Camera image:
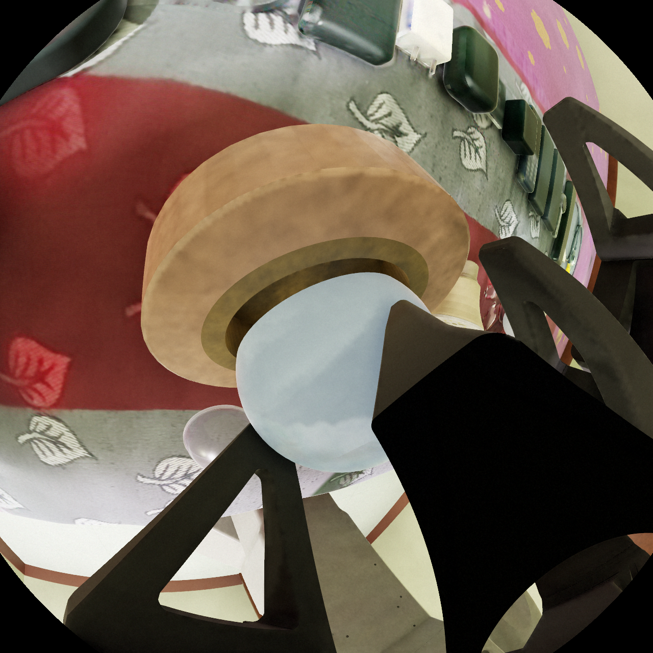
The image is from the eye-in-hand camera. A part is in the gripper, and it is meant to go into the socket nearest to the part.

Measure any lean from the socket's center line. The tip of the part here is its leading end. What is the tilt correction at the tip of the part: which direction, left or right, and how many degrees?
Right, 5°
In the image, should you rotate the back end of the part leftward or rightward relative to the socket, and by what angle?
Leftward, 5°
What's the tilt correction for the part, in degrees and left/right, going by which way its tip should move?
5° right
